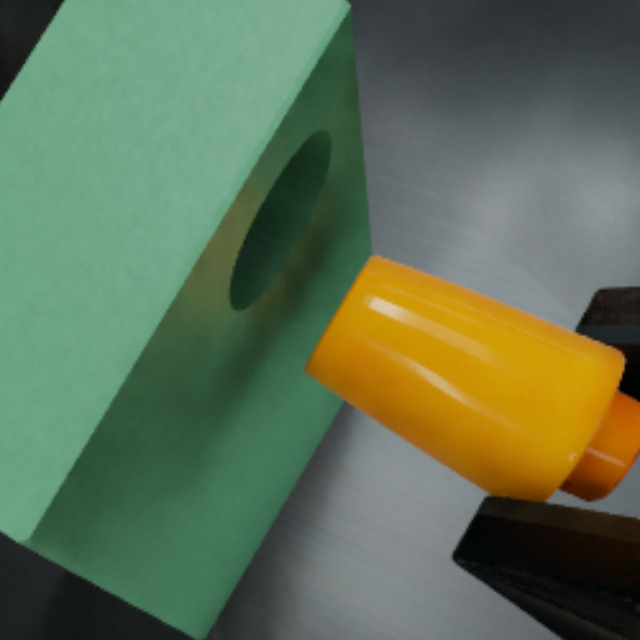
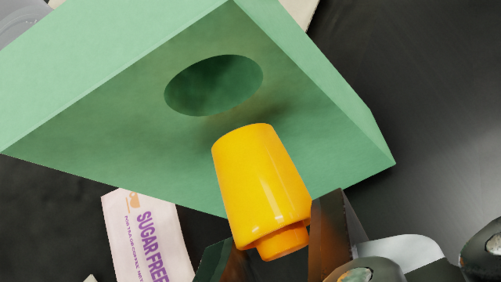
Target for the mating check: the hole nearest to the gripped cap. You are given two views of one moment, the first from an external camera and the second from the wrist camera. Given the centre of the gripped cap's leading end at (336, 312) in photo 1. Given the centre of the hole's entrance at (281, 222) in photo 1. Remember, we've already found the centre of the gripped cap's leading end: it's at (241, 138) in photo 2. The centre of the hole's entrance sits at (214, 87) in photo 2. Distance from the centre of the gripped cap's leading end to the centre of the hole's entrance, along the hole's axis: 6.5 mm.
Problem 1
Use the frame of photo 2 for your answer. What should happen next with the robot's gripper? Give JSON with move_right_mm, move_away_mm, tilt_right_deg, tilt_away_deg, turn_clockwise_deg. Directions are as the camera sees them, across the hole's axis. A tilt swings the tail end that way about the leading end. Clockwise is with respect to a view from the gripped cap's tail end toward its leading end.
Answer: {"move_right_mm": -2.1, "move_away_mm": -13.3, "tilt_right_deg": -3, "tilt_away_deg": -8, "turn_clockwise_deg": 0}
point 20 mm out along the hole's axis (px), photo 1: (492, 314)
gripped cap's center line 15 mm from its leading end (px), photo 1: (484, 388)
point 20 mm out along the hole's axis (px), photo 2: (241, 170)
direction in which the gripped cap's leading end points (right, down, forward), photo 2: [-0.35, -0.88, 0.32]
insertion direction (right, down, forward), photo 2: [-0.29, -0.85, 0.45]
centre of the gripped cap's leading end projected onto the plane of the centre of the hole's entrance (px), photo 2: (233, 114)
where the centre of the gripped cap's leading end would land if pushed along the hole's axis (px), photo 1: (277, 284)

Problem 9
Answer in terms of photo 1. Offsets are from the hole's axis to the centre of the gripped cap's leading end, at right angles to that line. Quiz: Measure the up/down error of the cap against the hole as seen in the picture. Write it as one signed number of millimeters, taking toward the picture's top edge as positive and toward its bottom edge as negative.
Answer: -6.3 mm

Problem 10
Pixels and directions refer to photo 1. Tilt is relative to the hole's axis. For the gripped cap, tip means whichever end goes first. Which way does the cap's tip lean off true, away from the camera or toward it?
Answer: Toward

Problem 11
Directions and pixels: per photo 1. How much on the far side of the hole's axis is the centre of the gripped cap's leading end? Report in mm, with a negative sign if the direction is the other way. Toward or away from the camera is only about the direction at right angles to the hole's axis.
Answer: 11.9

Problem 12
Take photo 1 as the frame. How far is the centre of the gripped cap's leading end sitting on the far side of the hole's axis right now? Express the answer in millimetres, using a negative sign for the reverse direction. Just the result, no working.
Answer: 11.9
